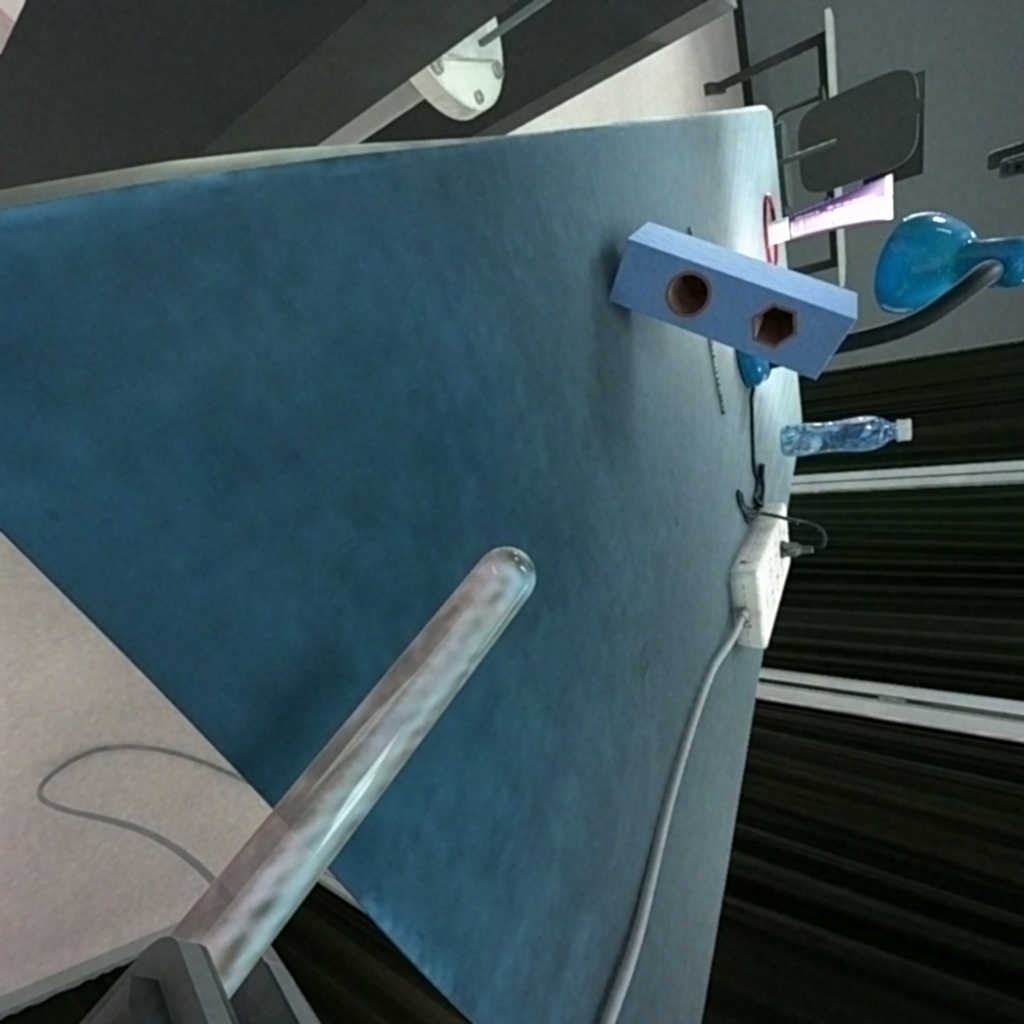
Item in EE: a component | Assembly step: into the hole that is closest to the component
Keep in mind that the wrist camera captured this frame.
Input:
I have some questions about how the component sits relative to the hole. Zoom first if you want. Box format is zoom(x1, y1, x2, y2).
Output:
zoom(270, 120, 890, 740)
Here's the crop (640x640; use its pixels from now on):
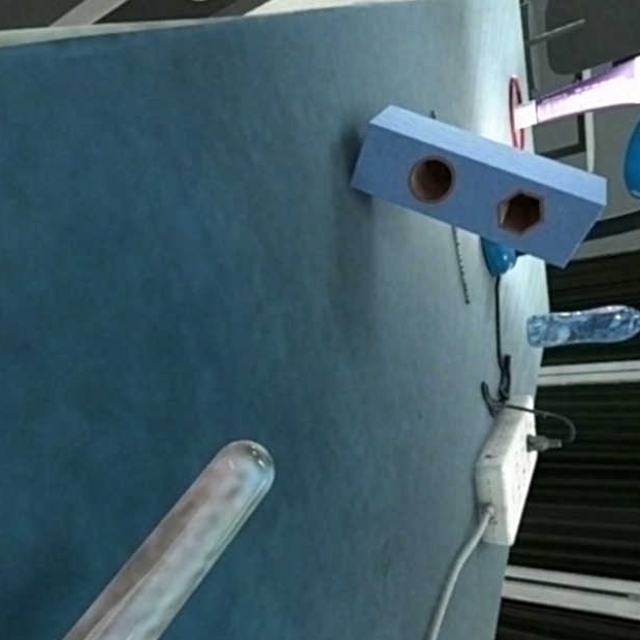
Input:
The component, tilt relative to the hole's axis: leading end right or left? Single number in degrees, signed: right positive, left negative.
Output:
9
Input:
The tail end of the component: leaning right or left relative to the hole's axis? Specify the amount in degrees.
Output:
9° left
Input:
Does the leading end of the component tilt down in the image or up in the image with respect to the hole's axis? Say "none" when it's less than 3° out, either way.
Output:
up
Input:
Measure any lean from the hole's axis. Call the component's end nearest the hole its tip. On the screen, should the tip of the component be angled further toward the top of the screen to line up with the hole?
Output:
No
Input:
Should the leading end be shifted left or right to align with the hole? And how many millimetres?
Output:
3.6 mm left
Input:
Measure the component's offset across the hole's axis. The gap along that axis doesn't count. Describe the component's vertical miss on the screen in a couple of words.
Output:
Too far down
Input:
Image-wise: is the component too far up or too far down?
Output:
Too far down
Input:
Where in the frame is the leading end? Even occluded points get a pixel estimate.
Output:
(260, 449)
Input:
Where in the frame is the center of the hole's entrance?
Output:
(431, 180)
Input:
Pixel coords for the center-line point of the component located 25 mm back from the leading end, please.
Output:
(200, 526)
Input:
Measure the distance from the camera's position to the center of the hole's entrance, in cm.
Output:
31.7 cm
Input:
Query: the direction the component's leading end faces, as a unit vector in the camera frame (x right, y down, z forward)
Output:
[0.58, -0.68, 0.45]
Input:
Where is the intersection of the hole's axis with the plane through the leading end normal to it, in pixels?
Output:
(248, 440)
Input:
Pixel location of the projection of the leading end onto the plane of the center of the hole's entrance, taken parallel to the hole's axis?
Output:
(437, 184)
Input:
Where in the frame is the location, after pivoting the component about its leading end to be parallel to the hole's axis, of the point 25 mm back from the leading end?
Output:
(212, 522)
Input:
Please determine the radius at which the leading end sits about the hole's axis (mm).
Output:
4.0
